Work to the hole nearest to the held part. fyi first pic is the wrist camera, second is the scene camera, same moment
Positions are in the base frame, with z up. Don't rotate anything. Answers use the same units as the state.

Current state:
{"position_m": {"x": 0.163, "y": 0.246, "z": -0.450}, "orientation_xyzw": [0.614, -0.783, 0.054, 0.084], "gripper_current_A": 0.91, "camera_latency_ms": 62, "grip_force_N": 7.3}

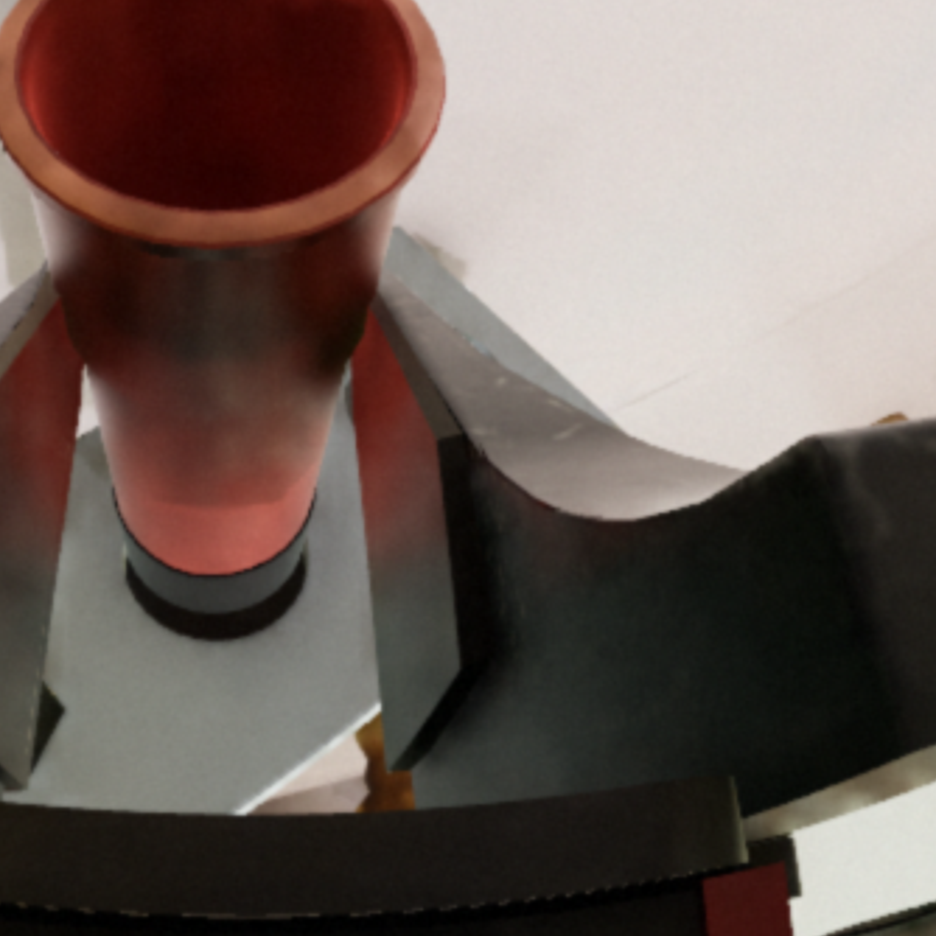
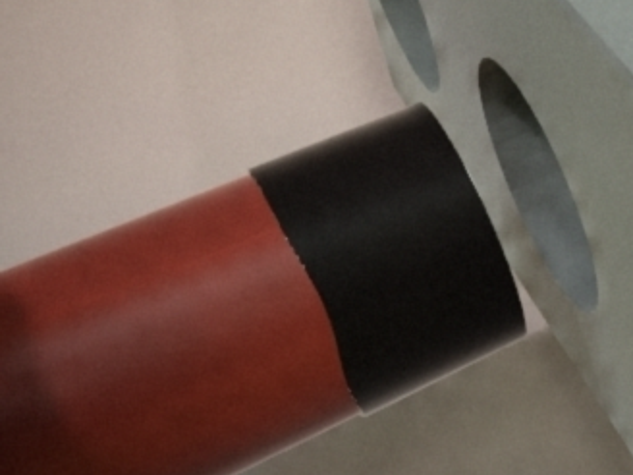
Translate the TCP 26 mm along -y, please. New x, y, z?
{"x": 0.163, "y": 0.220, "z": -0.450}
